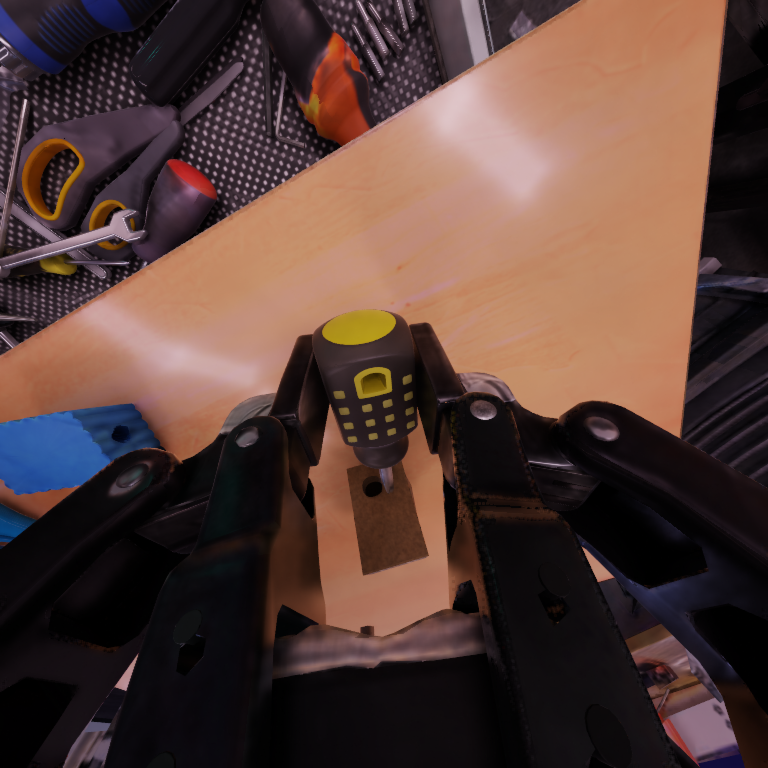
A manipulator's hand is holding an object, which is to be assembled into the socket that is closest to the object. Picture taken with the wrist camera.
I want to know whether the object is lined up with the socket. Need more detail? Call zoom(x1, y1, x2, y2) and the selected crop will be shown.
zoom(360, 450, 460, 550)
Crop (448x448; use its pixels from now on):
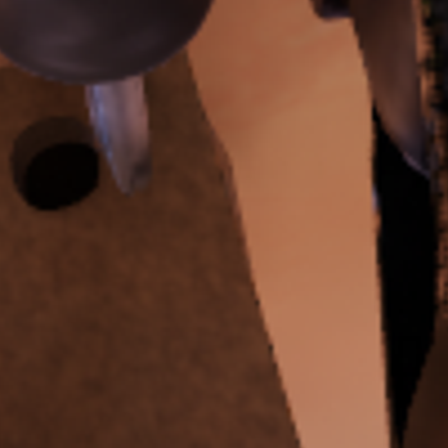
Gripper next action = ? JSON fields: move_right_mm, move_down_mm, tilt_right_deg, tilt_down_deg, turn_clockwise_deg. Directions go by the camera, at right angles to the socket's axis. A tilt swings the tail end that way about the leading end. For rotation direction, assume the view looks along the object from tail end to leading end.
{"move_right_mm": -10.6, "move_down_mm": -5.4, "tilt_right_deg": 1, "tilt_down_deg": 14, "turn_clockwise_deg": 0}
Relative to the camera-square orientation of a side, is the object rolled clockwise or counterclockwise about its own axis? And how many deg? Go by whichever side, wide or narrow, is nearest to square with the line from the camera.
counterclockwise, 15 deg
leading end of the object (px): (133, 185)
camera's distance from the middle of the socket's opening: 15.9 cm
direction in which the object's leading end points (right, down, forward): [0.10, 0.76, 0.64]
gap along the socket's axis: 10.4 mm
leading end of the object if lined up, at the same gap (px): (45, 139)
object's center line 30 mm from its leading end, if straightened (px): (113, 109)
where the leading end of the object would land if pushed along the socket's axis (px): (138, 205)
